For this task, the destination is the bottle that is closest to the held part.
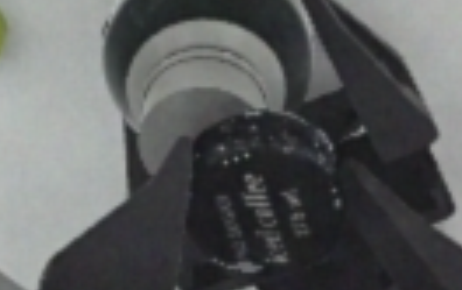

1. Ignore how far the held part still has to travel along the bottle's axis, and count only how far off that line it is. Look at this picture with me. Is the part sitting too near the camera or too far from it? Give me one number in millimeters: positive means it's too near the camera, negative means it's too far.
-5 mm
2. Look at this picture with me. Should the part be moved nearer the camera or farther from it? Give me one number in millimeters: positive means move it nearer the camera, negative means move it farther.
+5 mm
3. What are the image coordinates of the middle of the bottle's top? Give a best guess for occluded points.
[203, 144]
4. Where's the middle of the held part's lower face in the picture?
[259, 170]
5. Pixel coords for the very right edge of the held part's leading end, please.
[335, 169]
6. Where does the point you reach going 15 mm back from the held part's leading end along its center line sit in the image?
[262, 209]
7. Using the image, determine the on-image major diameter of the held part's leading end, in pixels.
152 px
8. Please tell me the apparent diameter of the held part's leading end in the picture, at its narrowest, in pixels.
122 px
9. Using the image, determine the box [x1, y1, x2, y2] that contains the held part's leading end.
[184, 106, 335, 228]
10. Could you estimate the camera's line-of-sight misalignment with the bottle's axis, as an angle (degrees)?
32.9°
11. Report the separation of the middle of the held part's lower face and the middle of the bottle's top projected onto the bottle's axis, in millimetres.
4 mm
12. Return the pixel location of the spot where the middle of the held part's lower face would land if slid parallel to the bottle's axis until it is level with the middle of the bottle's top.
[258, 160]
